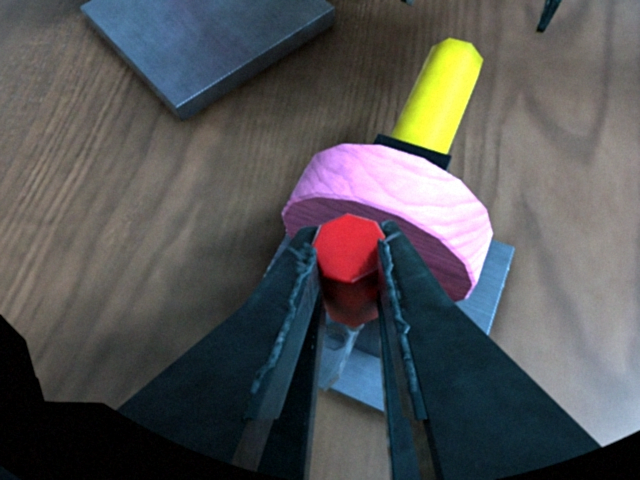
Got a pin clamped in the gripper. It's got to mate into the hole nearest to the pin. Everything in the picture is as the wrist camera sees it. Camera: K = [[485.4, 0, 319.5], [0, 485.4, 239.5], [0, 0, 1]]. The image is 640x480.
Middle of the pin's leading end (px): (354, 328)
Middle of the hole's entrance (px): (334, 335)
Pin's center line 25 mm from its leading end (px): (352, 300)
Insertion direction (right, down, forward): [0.06, 0.45, 0.89]
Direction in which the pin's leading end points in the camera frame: [0.08, 0.45, 0.89]
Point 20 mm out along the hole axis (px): (331, 315)
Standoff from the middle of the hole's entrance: 6 mm
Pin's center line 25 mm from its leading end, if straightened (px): (354, 300)
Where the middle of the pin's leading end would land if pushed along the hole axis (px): (354, 334)

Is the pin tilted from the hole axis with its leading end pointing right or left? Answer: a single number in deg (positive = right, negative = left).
1
